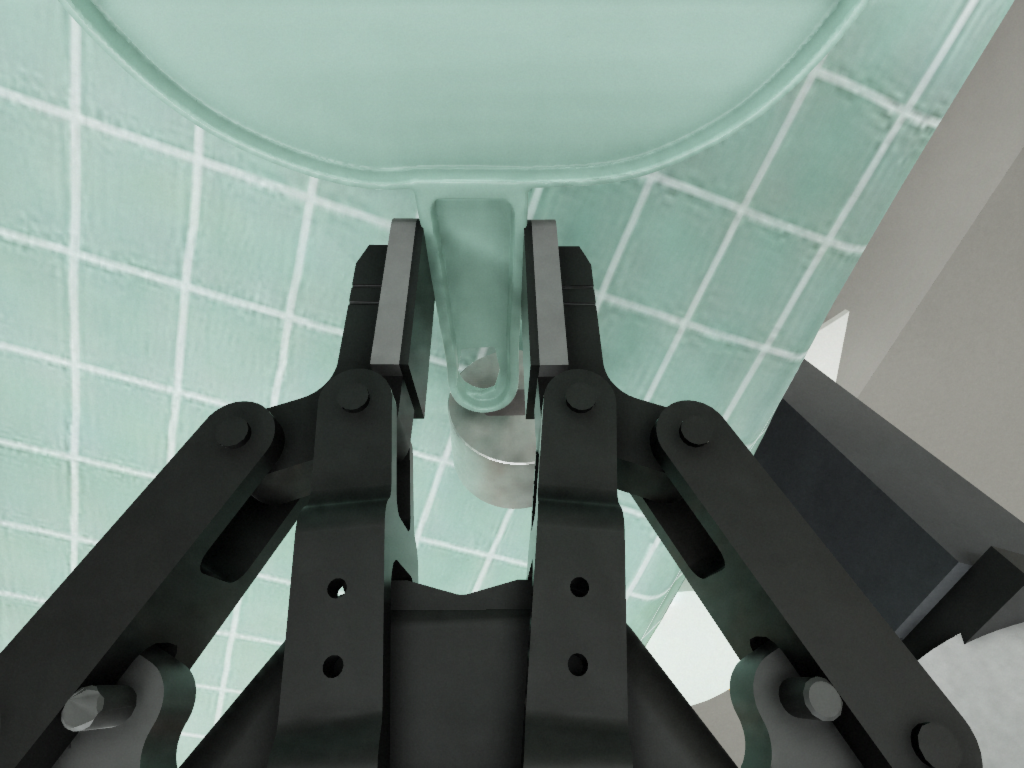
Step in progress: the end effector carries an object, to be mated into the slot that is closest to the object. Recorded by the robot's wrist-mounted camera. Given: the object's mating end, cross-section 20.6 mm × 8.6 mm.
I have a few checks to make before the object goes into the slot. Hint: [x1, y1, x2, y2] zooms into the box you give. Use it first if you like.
[350, 230, 590, 470]
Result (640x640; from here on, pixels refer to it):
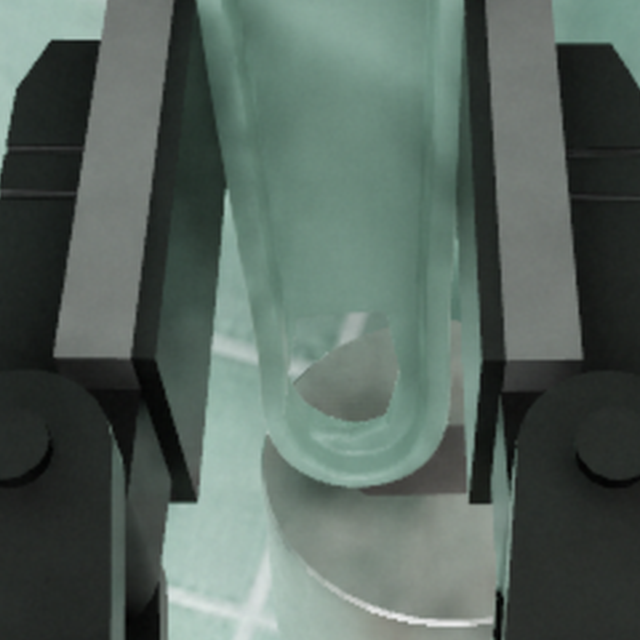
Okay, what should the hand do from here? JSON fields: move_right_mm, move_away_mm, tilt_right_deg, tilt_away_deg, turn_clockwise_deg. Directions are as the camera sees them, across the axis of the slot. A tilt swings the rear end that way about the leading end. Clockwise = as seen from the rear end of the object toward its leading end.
{"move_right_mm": 10.5, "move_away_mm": 1.2, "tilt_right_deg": 2, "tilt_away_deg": 1, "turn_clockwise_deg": -1}
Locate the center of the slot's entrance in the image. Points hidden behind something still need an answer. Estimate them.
[447, 459]
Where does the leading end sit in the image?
[357, 462]
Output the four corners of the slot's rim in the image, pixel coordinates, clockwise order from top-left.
[354, 426], [535, 424], [542, 493], [355, 495]
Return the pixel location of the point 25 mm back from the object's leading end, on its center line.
[349, 328]
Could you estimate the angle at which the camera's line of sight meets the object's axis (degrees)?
34
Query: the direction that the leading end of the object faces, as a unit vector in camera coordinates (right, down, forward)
[-0.01, 0.58, 0.81]
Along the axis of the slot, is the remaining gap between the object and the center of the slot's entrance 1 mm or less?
yes
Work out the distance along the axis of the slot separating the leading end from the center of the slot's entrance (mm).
0.5
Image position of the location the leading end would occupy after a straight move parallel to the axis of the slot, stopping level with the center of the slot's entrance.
[357, 464]
